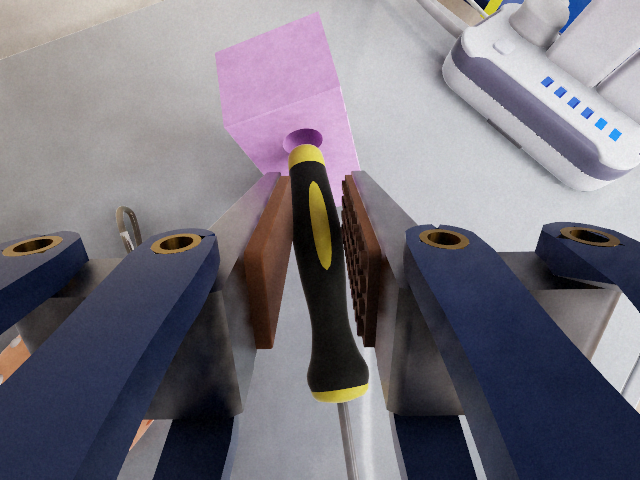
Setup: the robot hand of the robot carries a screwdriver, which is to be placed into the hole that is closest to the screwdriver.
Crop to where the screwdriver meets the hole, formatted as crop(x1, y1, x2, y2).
crop(210, 120, 380, 290)
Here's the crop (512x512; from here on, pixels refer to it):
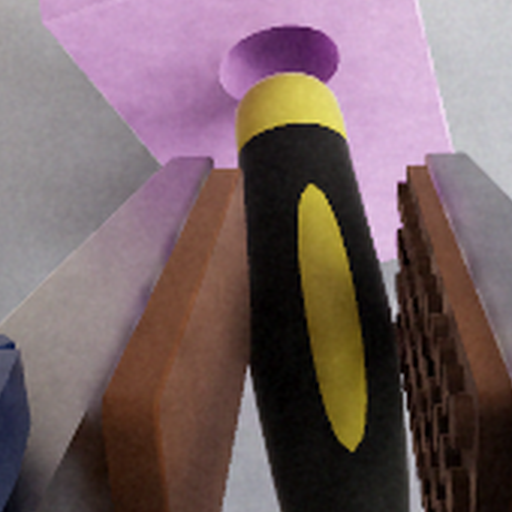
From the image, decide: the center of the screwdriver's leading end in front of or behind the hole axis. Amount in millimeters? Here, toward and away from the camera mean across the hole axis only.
0 mm
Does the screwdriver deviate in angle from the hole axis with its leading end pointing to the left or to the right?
right
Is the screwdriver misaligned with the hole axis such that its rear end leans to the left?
yes
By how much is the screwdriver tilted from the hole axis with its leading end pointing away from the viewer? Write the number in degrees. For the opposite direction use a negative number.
0.9
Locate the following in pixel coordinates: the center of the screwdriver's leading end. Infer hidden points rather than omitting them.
(284,92)
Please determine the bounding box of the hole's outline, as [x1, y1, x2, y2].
[219, 25, 339, 105]
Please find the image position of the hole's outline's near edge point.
(270,27)
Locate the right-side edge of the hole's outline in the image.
(339,54)
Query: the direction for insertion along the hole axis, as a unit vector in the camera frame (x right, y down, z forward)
[-0.20, -0.92, 0.34]
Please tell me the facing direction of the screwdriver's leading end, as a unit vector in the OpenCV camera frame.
[-0.14, -0.93, 0.35]
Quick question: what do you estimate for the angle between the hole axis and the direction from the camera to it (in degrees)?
52.9
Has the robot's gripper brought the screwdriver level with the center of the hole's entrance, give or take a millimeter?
no
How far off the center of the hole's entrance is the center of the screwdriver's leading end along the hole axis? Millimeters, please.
4 mm
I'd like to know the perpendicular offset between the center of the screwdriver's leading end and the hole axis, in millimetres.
0
